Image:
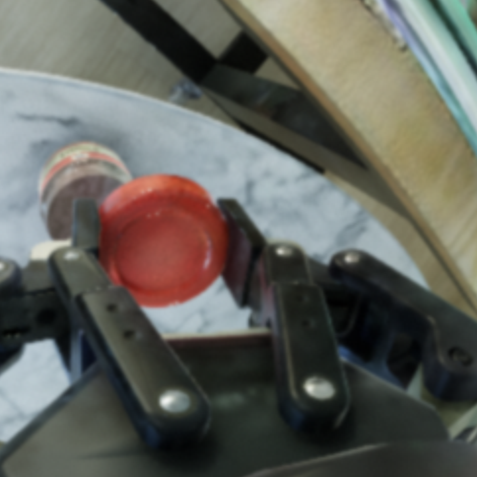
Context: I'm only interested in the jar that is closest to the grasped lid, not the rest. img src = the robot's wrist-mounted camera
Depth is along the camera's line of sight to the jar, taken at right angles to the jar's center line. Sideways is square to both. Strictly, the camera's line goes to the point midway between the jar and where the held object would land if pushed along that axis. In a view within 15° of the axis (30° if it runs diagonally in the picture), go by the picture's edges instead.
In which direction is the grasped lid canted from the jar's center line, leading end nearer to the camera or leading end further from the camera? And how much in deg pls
Nearer, 3°
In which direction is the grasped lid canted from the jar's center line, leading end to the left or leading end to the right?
Right
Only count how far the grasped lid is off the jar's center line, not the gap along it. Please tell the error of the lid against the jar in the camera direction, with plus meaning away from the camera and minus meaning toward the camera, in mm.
-6.0 mm
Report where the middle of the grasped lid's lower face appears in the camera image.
(157,234)
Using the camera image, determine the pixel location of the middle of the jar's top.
(94,220)
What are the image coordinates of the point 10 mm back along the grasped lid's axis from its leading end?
(161,250)
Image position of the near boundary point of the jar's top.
(75,178)
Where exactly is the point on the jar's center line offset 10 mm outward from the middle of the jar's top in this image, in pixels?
(97,229)
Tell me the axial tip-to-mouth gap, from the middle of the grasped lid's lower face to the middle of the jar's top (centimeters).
4.47 cm
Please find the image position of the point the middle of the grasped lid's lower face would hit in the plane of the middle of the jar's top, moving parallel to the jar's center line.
(131,189)
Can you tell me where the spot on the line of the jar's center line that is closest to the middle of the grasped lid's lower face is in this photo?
(110,271)
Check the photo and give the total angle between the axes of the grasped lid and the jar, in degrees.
9°
